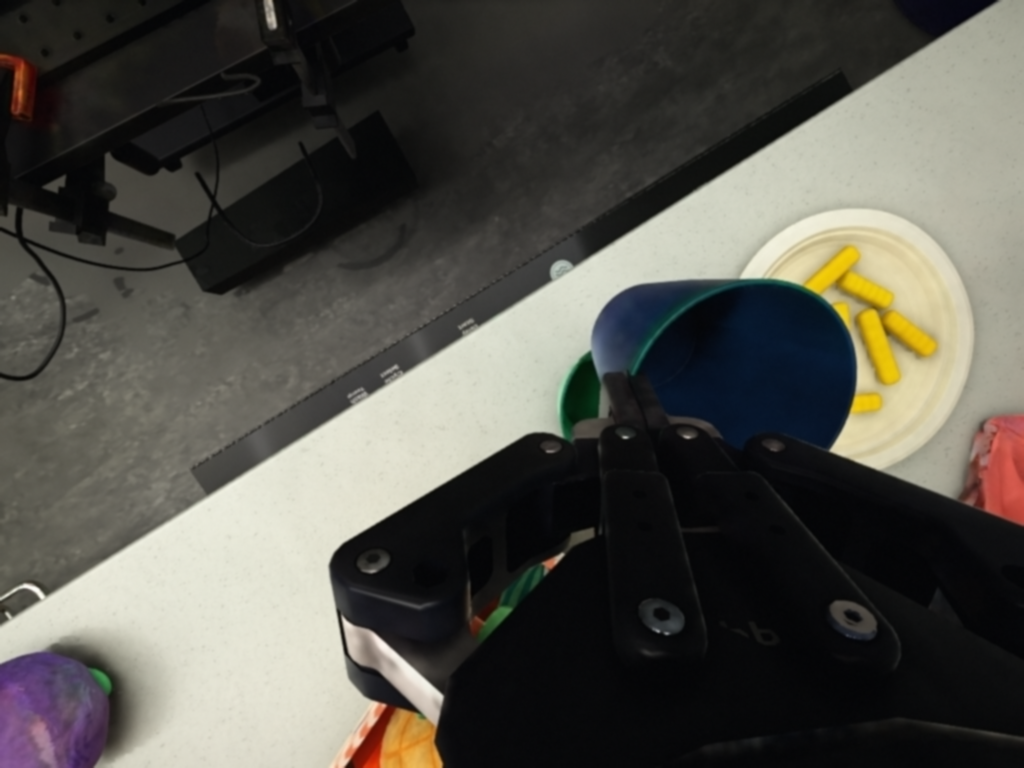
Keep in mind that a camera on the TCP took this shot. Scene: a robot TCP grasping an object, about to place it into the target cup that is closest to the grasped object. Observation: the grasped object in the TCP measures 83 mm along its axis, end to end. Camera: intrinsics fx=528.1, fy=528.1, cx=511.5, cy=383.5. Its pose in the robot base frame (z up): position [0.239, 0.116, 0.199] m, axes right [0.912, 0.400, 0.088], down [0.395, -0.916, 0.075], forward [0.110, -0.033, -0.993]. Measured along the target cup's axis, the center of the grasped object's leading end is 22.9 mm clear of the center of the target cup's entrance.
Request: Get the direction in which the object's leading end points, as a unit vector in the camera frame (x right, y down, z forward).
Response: [-0.14, -0.33, 0.93]
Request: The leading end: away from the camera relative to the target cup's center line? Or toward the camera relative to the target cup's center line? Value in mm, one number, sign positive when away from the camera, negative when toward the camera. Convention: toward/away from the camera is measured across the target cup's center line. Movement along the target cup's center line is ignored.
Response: -10.9
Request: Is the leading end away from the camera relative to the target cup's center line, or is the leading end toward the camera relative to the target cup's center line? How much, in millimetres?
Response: toward, 10.9 mm
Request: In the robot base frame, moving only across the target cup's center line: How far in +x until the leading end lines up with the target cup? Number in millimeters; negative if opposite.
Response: +18.7
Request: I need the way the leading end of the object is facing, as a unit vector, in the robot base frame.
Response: [-0.16, 0.22, -0.96]
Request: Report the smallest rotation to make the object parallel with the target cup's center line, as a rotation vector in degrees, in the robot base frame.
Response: [-13, -9, 0]
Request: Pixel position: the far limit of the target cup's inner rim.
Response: (705, 424)
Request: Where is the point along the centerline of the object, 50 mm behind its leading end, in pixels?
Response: (694, 372)
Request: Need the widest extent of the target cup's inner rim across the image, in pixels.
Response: 148 px
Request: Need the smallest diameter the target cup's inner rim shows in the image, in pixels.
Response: 142 px
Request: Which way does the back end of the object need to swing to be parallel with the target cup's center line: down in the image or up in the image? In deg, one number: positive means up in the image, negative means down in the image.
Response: +14
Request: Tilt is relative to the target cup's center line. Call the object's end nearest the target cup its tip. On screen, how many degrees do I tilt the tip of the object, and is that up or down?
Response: 14°, down
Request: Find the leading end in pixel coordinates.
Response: (644, 338)
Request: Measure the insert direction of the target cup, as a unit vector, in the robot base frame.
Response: [0.00, 0.00, -1.00]
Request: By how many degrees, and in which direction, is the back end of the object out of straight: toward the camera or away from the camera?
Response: 6°, away from the camera
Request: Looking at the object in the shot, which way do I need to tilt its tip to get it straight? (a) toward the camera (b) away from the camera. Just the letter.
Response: b
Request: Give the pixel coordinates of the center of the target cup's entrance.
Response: (635, 411)
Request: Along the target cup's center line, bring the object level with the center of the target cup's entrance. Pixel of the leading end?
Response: (628, 339)
